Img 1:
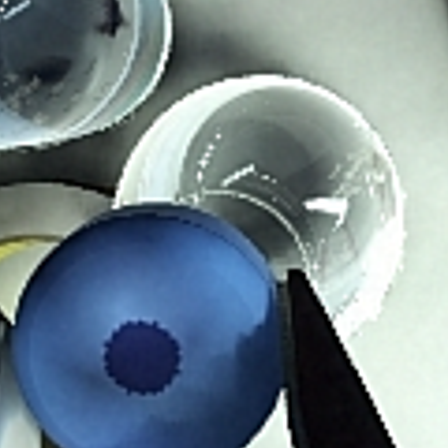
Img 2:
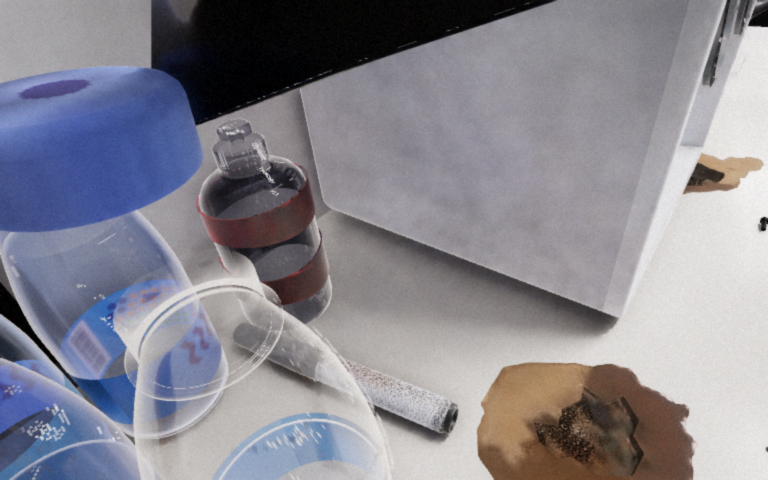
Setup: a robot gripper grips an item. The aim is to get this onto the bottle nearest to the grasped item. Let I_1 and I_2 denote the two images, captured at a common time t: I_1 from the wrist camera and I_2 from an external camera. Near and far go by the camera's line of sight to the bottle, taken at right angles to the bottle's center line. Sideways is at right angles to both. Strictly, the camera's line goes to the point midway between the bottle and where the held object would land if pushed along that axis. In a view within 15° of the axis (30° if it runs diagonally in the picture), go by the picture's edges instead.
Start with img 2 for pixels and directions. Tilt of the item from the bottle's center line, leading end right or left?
Left

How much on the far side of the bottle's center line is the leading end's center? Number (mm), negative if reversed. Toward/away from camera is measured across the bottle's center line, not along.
-0.7

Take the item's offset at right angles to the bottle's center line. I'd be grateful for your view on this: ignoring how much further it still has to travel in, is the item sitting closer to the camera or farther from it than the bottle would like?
closer

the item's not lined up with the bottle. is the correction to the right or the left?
to the right

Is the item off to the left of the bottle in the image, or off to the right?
It's off to the left.

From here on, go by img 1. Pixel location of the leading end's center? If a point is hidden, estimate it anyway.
(158, 328)

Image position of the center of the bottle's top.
(226, 270)

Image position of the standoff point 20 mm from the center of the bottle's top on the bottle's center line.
(209, 295)

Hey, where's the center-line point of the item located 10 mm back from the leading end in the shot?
(147, 352)

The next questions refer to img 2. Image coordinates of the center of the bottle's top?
(205, 328)

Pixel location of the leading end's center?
(97, 175)

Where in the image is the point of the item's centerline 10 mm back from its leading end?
(67, 111)

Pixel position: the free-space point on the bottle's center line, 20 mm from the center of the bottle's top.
(168, 255)

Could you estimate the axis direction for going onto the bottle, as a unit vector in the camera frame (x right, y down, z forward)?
[0.10, 0.79, 0.60]

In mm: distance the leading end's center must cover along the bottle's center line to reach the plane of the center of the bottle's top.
38.5 mm

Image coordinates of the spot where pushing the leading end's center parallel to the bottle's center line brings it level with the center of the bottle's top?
(189, 340)

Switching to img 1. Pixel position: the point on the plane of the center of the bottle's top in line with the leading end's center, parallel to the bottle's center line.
(203, 272)
